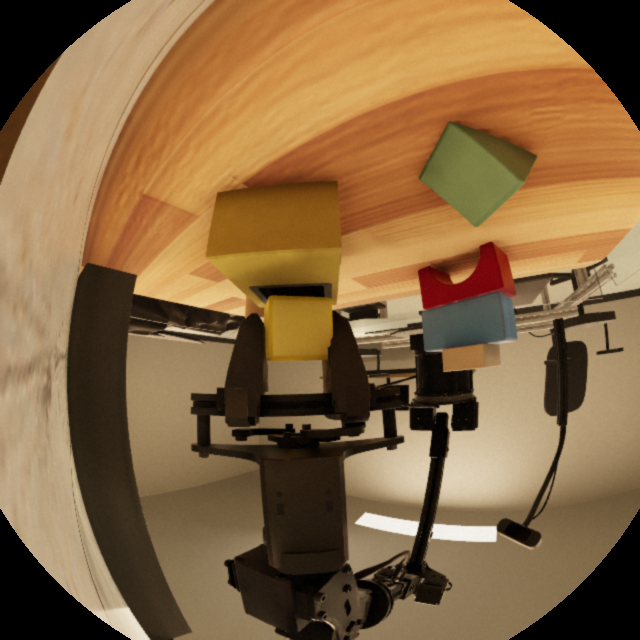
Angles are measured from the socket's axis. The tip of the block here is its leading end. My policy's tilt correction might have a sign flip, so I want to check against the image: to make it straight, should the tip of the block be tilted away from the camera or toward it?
The tip should be tilted away from the camera.
